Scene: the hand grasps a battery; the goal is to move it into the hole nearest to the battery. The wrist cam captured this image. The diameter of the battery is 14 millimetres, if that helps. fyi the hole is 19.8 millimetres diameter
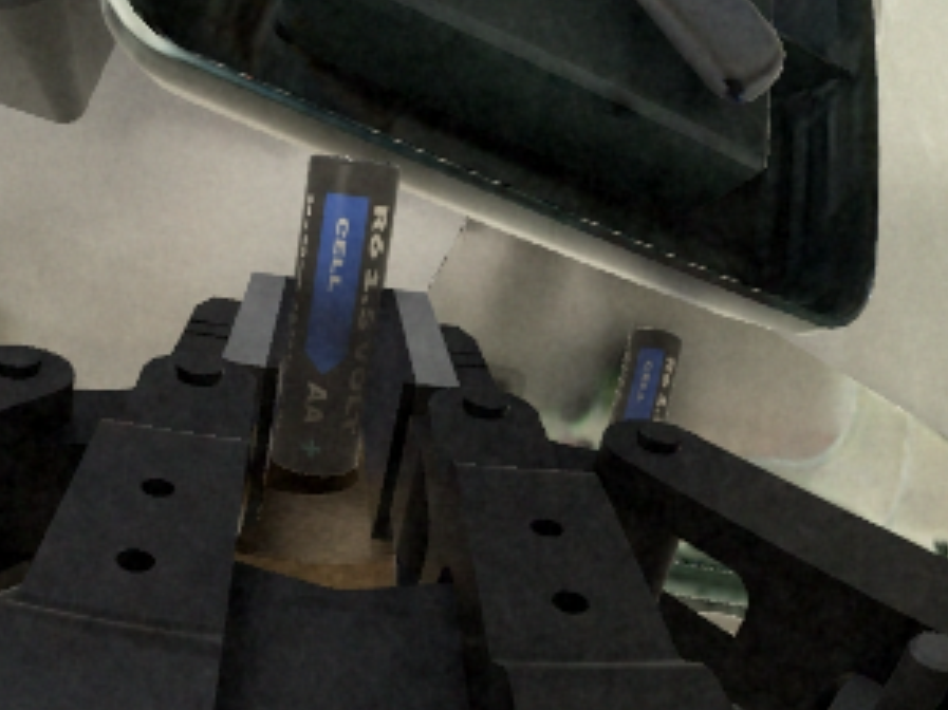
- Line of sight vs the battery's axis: 70°
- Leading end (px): (311, 466)
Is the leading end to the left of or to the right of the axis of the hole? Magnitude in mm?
Right, 2.2 mm
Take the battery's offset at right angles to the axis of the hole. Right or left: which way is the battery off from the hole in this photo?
It's off to the right.
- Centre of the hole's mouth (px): (297, 470)
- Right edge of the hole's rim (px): (358, 476)
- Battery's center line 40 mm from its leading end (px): (347, 219)
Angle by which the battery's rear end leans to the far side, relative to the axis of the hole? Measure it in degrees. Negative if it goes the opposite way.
1
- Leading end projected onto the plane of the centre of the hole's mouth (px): (310, 478)
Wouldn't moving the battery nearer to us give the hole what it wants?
No
